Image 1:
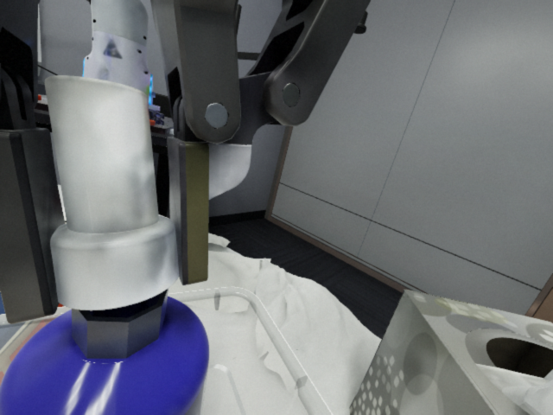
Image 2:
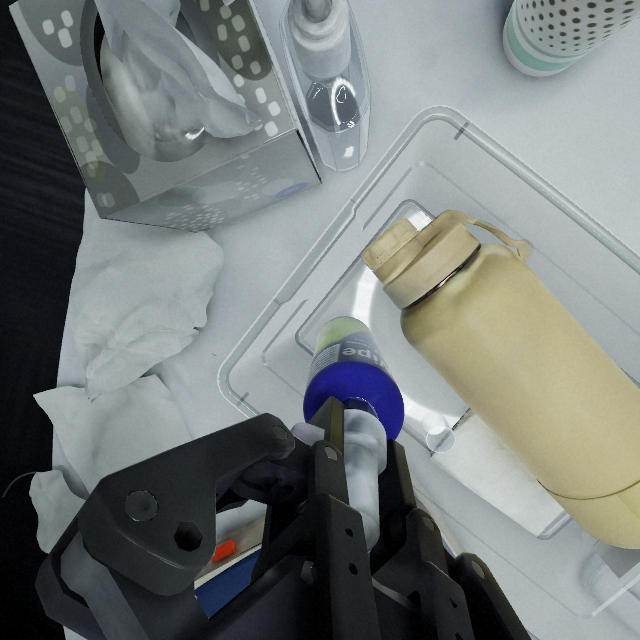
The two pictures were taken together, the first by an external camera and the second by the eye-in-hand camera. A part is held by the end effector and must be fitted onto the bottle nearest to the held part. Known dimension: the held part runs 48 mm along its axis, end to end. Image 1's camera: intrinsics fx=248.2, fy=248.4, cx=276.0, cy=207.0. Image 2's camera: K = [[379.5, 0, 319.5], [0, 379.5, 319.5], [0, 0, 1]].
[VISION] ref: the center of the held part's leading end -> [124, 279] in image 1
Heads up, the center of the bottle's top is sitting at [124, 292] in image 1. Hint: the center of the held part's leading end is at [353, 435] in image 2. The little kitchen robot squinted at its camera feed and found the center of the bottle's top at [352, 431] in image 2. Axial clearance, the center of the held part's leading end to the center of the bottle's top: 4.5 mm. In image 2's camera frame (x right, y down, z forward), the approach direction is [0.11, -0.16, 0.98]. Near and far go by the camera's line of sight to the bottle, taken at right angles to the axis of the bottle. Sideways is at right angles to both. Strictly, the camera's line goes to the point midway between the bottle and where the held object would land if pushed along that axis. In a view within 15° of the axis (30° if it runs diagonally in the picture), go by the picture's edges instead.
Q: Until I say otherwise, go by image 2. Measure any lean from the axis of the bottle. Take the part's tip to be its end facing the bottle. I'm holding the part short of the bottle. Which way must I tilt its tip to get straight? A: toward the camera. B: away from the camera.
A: B
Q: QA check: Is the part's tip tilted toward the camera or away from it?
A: The tip is tilted 12° toward the camera.
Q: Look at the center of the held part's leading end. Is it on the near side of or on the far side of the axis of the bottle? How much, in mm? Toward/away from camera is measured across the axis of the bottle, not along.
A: Near side, 0.2 mm
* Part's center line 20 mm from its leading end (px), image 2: [350, 468]
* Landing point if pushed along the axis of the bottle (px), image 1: [123, 293]
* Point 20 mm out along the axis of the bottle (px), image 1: [128, 226]
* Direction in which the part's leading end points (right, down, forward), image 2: [0.14, -0.36, 0.92]
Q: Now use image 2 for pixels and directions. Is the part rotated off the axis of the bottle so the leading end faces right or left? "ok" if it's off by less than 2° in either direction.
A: ok
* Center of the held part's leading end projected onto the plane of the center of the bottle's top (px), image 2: [354, 431]
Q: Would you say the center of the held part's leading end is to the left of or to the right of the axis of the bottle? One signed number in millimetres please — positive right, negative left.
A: 0.5
